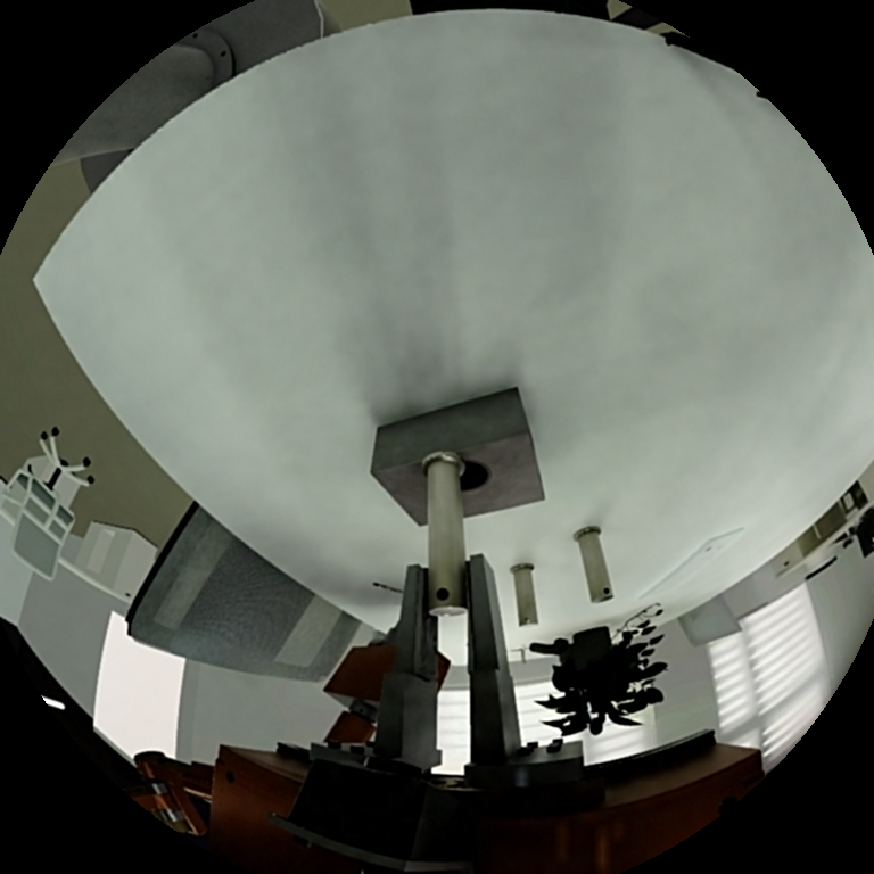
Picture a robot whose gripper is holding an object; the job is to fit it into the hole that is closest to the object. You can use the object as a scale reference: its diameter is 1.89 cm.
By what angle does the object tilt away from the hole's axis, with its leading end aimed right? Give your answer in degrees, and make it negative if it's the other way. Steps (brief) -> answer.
Leading end at (443, 464)
50 mm back along its center line: (448, 575)
If it were straight, that would be at (445, 576)
The difference has a component of 2.4 px right
At about 2.88 px/mm, that's 2.4 / 2.88 = 0.8 mm
Its rear end leans asin(0.8 / 50) = 1° that way, so its leading end points left
So: -1

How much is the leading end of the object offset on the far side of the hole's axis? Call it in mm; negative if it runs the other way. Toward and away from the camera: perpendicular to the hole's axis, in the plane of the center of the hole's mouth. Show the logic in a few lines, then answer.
Leading end at (443, 464), hole at (464, 476)
Gap along the axis ≈ 0.2 mm
Pushed straight in, it lands at (443, 464)
Its miss has a component of 13.5 px towards the camera
Scale that way ≈ 1.36 px/mm
Offset = 13.5 / 1.36 = 9.9 mm
So: -9.9

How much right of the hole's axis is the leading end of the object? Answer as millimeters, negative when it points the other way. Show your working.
Leading end at (443, 464), hole at (464, 476)
Gap along the axis ≈ 0.2 mm
Pushed straight in, it lands at (443, 464)
Its miss has a component of 20.4 px left
Scale that way ≈ 2.25 px/mm
Offset = 20.4 / 2.25 = 9.1 mm
So: -9.1

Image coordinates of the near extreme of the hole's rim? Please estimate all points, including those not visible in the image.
(464, 462)

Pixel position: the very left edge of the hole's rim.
(440, 478)

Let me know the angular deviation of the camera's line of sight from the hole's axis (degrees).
54°

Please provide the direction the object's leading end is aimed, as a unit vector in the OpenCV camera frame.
[-0.02, -0.72, 0.69]

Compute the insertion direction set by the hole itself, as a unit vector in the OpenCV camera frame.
[-0.01, -0.73, 0.68]
